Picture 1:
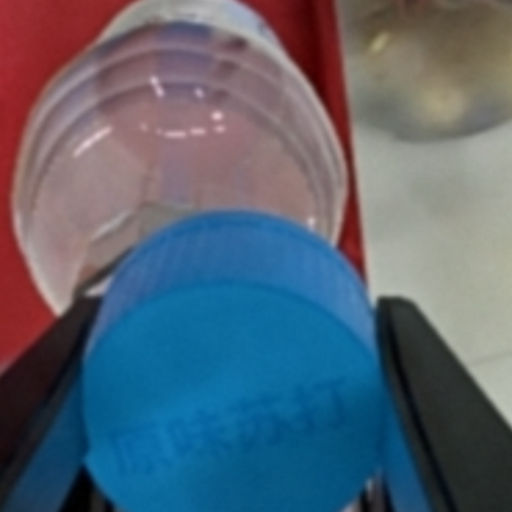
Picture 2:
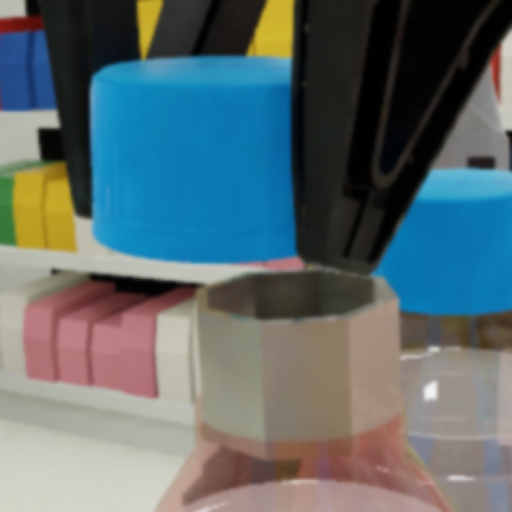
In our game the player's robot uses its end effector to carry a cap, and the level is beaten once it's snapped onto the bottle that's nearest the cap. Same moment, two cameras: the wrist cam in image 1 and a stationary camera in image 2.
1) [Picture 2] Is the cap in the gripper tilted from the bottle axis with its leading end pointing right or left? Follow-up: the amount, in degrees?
3° left

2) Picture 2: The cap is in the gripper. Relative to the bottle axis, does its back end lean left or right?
right

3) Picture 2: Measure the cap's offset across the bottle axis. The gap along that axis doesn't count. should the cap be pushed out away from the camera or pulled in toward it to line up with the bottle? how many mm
pulled in toward the camera, 1.7 mm

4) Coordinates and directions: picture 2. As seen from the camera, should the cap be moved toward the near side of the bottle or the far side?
near

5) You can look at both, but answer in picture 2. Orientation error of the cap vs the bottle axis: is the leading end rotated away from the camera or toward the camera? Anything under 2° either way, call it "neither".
away

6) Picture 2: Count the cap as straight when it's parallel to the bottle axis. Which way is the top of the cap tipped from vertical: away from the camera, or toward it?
toward
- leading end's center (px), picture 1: (235, 342)
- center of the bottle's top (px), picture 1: (167, 339)
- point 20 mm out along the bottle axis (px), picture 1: (160, 422)
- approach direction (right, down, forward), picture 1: [-0.03, -0.19, 0.98]
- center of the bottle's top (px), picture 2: (293, 293)
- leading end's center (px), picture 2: (220, 227)
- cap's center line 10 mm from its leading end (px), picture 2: (219, 147)
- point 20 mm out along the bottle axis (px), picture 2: (286, 129)
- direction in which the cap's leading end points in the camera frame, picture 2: [0.02, 0.96, 0.27]
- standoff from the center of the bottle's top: 8.3 mm
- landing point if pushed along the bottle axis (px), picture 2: (224, 292)
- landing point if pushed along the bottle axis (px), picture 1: (233, 313)

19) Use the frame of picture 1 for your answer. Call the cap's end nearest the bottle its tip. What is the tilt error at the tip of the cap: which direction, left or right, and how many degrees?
Right, 4°
